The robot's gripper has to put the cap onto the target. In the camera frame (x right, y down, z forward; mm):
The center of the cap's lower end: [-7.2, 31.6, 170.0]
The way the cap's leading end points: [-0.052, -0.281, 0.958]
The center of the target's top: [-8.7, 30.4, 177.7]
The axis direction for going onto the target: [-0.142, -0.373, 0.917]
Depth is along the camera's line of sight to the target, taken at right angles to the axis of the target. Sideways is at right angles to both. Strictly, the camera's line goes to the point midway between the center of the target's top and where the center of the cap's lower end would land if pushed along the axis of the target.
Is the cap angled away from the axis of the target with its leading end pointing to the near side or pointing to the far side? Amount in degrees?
far side, 6°

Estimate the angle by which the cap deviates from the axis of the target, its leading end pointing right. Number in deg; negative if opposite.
4

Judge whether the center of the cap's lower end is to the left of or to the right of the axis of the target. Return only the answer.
right

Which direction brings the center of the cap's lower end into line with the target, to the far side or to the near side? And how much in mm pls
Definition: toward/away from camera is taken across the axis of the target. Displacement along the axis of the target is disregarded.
far side, 2 mm
